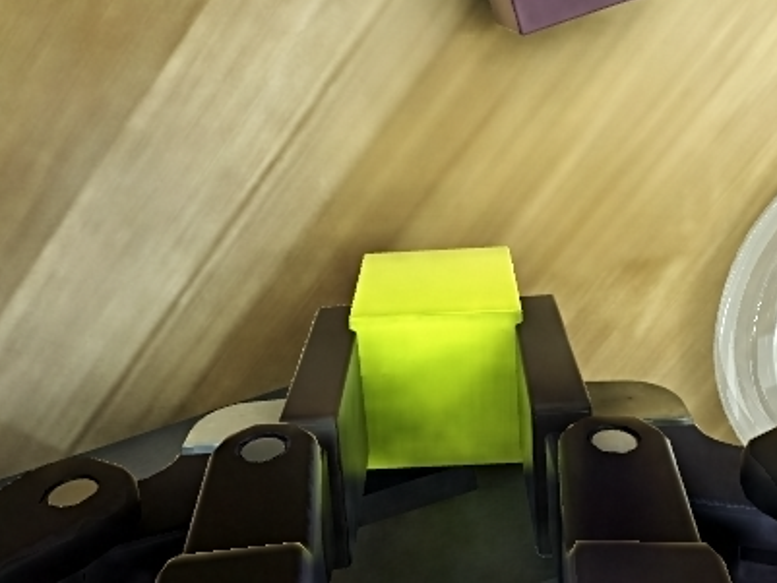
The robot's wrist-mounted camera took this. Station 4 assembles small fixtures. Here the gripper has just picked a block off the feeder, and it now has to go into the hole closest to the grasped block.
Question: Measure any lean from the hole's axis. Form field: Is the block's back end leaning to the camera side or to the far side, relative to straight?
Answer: The back end leans 3° to the camera side.
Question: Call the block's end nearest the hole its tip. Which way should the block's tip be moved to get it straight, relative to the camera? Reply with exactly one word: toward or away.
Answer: toward
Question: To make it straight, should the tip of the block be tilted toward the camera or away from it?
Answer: The tip should be tilted 3° toward the camera.
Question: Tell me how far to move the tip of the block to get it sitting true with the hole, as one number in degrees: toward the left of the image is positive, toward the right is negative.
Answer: -13°
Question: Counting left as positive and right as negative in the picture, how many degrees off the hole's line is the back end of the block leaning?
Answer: -13°
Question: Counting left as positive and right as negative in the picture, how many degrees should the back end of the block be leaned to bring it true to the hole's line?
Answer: 13°
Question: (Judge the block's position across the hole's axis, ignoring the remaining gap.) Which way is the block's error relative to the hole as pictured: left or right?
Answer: Right
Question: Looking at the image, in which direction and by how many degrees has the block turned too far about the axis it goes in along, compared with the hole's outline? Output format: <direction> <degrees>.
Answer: clockwise 6
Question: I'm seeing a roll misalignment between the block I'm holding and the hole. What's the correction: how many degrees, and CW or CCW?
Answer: 6° CCW
